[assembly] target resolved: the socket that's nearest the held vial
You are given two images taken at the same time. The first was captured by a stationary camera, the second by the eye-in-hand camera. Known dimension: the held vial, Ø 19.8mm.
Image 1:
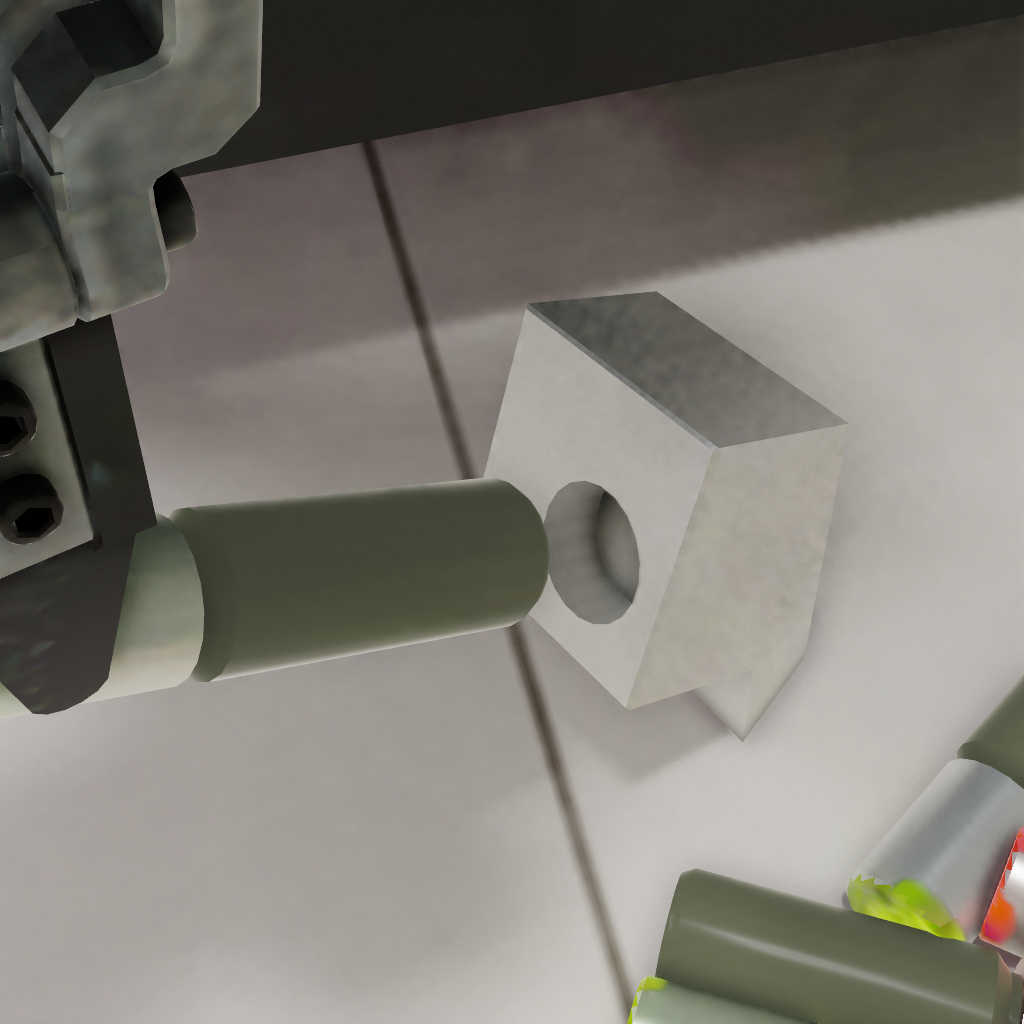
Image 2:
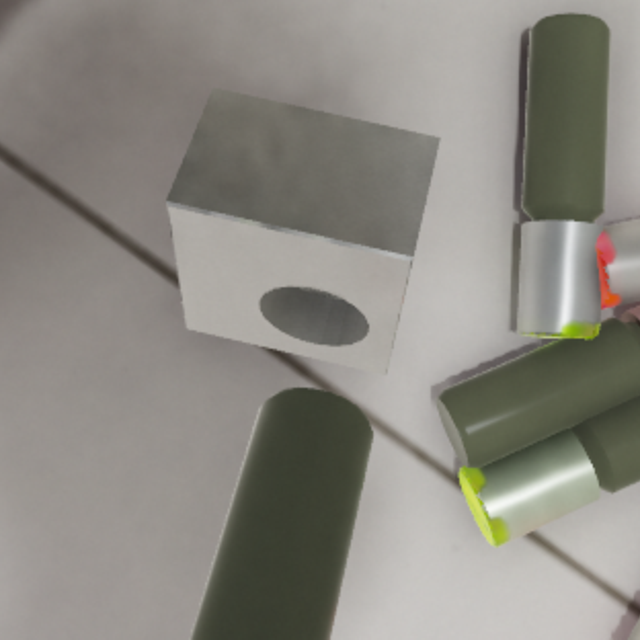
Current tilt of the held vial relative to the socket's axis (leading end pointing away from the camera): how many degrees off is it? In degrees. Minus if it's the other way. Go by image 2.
+5
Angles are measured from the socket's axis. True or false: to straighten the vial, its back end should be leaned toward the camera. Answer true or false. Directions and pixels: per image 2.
false
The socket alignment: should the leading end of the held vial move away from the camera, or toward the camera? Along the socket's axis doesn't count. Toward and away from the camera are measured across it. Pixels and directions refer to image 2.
Away
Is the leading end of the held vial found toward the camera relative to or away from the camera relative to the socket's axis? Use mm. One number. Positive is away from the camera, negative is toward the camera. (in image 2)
-10.0
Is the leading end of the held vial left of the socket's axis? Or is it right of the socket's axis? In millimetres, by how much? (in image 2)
Right, 5.5 mm
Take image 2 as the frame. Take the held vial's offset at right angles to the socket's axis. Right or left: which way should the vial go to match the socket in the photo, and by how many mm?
Left, 5.5 mm
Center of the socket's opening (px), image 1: (589, 553)
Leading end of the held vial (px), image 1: (505, 550)
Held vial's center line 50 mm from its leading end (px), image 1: (166, 598)
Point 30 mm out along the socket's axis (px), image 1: (424, 591)
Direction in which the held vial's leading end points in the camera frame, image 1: [0.75, -0.09, 0.65]
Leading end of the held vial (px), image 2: (318, 415)
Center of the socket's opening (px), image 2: (313, 317)
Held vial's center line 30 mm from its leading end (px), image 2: (273, 589)
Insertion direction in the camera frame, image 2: [0.21, -0.80, 0.56]
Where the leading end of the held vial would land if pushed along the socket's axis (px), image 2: (348, 300)
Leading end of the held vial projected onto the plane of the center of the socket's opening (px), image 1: (632, 522)
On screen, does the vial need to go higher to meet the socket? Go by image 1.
No
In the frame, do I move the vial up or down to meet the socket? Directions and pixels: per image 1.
down
